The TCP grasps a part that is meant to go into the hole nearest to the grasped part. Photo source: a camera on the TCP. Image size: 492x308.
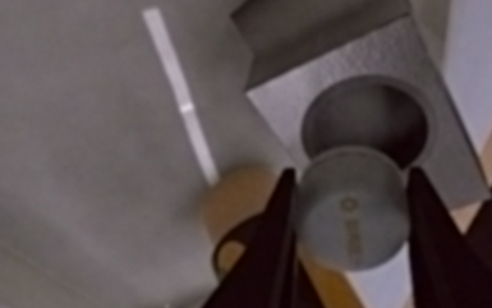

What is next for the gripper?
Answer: Swing the part's back end 5.5° further from the camera, pivoting on its leading end. Move the part 6 mm to the right and 8 mm nearer to the camera. Then guide it straight in.

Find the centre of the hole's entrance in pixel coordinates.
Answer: (368, 135)

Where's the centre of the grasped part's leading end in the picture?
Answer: (350, 190)

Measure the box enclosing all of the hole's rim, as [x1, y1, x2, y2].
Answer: [309, 83, 428, 180]

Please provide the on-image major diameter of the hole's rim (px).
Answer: 119 px

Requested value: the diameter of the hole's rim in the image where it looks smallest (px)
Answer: 96 px

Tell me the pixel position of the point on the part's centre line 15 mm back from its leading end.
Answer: (352, 223)

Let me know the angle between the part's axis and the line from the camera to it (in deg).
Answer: 36.1°

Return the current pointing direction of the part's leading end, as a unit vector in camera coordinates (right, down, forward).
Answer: [0.01, -0.54, 0.84]

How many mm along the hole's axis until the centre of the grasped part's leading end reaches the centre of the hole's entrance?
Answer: 16 mm

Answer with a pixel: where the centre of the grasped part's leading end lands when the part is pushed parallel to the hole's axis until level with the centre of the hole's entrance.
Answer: (350, 156)

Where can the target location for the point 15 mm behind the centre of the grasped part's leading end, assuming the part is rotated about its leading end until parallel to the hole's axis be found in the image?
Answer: (351, 227)

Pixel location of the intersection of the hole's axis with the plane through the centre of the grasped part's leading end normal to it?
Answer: (371, 168)
